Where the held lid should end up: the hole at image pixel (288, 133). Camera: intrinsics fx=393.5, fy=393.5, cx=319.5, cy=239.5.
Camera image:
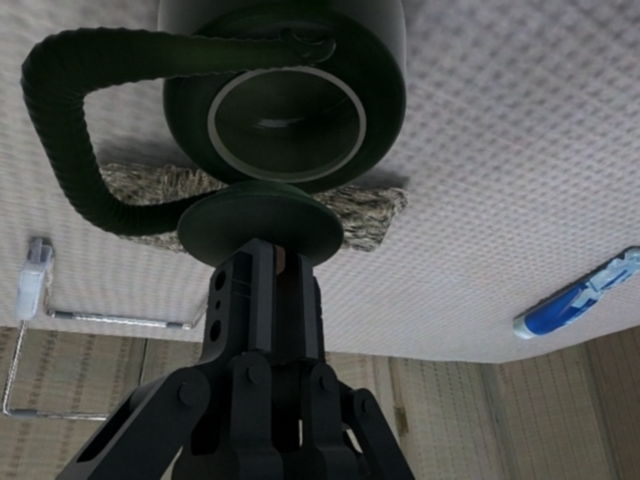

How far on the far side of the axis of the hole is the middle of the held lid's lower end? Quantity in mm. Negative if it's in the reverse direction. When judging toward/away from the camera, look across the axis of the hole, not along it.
24.5
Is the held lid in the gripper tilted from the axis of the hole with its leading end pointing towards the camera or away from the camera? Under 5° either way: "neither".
neither
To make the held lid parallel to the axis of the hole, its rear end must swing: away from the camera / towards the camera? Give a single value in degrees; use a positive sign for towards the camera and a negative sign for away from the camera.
1
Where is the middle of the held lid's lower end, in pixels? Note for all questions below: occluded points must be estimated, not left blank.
(263, 212)
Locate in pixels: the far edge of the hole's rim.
(287, 180)
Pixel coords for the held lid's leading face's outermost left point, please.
(208, 212)
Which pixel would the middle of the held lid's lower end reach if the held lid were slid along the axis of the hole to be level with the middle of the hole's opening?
(263, 177)
